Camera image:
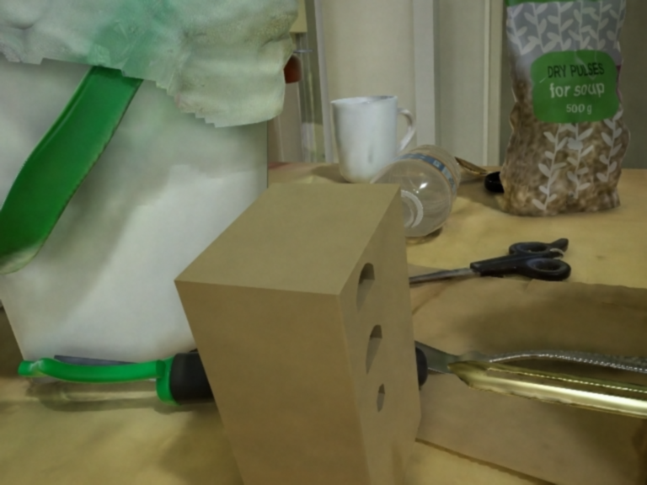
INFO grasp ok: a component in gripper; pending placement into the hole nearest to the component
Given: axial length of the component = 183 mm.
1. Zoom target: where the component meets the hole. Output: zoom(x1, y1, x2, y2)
zoom(340, 195, 630, 485)
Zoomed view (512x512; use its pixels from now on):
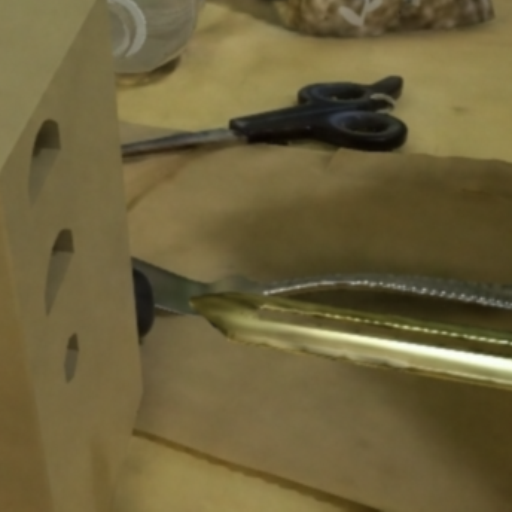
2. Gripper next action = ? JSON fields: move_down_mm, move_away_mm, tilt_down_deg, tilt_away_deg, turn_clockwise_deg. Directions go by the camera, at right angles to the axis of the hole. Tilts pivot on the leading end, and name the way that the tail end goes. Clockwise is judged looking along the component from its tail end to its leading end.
{"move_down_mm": -3.2, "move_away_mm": -1.5, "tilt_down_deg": -4, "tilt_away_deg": -1, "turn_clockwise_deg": 0}
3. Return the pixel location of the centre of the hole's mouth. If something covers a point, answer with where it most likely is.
(58, 262)
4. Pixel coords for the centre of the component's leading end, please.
(189, 301)
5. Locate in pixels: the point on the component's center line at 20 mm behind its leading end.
(335, 329)
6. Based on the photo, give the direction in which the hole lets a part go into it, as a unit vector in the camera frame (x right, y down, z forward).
[-0.93, -0.05, 0.38]
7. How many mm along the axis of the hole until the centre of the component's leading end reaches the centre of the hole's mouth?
20 mm
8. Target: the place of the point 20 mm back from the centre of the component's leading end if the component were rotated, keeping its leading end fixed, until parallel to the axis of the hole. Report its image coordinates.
(335, 320)
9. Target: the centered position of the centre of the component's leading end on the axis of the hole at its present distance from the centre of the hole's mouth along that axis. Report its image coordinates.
(189, 278)
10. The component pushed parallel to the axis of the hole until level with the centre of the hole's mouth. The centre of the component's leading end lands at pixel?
(58, 283)
